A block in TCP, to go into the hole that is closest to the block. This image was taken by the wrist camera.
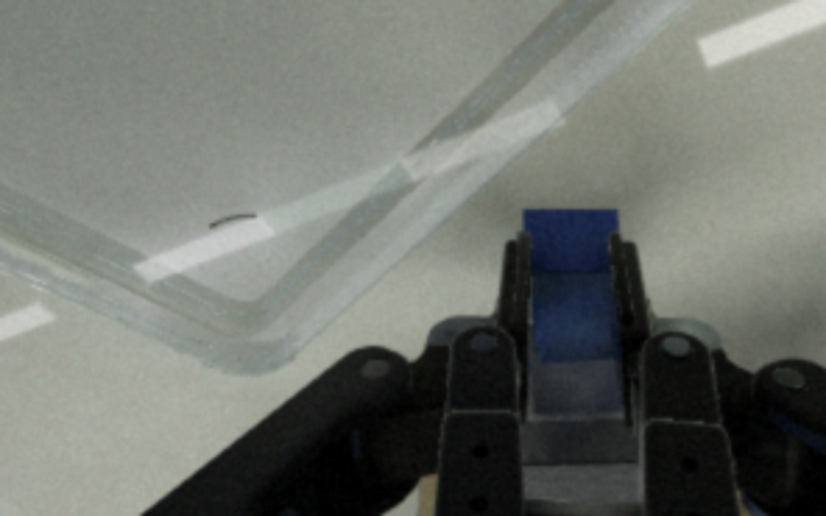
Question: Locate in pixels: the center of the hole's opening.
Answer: (578, 365)

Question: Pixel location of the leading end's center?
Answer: (578, 329)

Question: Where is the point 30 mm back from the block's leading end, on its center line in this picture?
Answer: (571, 231)

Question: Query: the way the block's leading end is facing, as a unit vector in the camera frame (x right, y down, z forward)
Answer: [0.11, 0.89, 0.44]

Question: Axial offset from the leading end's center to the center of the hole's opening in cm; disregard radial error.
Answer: 0.75 cm

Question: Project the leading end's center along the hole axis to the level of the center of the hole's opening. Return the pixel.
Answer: (579, 348)

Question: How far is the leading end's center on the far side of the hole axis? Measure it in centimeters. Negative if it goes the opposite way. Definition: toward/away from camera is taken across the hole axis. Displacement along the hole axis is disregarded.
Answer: 0.51

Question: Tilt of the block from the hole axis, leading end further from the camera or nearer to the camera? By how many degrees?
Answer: nearer, 9°

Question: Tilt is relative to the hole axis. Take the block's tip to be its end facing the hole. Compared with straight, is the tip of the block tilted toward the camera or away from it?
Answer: The tip is tilted 9° toward the camera.

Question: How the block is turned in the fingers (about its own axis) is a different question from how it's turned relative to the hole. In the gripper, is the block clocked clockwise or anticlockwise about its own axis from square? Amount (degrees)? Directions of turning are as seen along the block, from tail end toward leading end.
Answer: anticlockwise, 4°

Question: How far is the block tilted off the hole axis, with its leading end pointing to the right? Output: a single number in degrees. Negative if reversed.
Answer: 1
